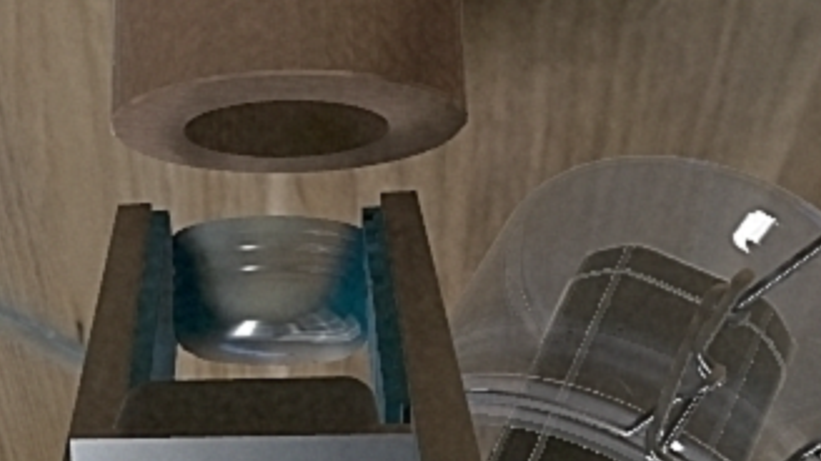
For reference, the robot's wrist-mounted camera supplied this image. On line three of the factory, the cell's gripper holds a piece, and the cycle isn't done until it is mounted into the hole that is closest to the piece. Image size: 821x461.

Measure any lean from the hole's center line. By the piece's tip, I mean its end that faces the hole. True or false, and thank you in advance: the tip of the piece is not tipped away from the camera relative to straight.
False

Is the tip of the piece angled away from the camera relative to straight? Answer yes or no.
yes

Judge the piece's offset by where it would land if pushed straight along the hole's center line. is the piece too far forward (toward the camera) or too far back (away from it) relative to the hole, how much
too far back, 3.5 mm

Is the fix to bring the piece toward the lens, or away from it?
Toward the lens, 3.5 mm.

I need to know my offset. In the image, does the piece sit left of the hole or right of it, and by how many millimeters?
Left of it, 3.0 mm
